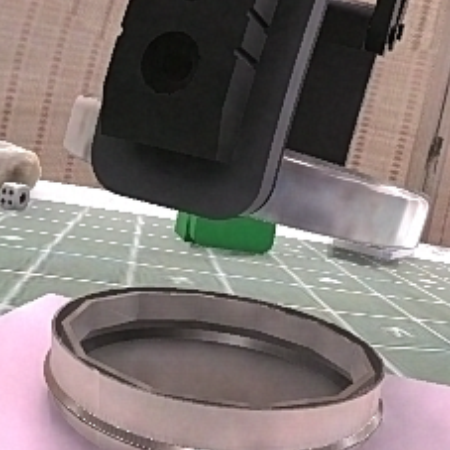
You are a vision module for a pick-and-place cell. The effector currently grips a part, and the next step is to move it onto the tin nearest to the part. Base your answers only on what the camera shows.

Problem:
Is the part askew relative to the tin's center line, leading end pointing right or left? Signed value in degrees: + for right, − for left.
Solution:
-5
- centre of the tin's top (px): [220, 333]
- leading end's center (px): [242, 189]
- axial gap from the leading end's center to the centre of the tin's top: 27.1 mm
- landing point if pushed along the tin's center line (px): [218, 332]
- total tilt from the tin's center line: 5°
